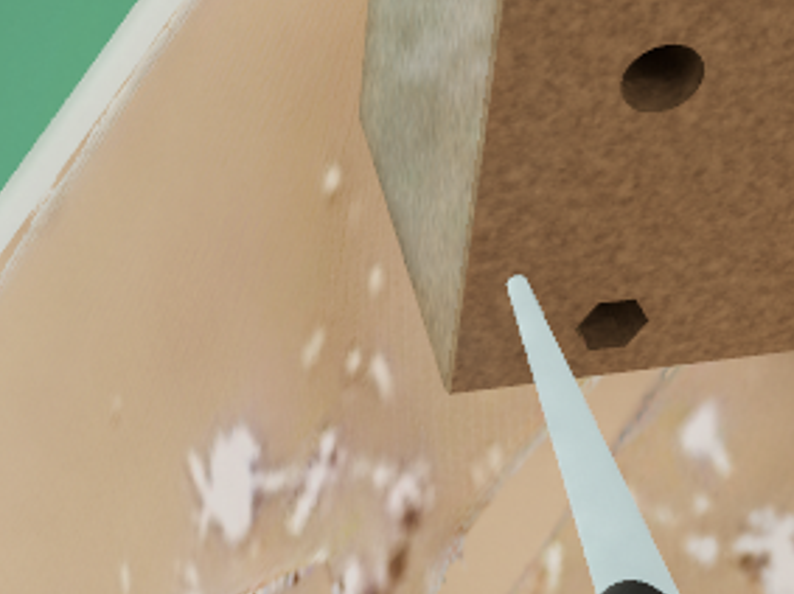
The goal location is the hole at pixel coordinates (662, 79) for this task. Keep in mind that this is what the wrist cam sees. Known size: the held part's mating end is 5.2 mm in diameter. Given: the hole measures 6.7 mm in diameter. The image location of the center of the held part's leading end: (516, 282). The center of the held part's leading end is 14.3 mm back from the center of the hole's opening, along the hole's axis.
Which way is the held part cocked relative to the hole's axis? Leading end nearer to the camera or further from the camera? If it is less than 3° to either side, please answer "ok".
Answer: ok

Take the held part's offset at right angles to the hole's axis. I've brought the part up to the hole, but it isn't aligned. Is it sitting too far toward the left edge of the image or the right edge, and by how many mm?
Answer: The left edge, 16 mm

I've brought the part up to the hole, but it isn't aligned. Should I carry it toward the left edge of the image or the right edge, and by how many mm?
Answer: The right edge, 16 mm

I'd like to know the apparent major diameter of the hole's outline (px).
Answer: 88 px

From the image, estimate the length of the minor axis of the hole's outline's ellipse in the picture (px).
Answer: 63 px

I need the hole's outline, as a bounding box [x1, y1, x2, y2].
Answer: [620, 44, 704, 113]

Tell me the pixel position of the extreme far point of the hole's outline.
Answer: (673, 108)

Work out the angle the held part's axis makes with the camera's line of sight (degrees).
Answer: 47°

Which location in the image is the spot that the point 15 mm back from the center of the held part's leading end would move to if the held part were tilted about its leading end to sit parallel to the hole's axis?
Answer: (575, 442)

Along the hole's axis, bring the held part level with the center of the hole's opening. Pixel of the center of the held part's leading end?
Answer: (468, 150)

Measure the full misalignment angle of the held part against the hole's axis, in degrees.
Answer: 1°
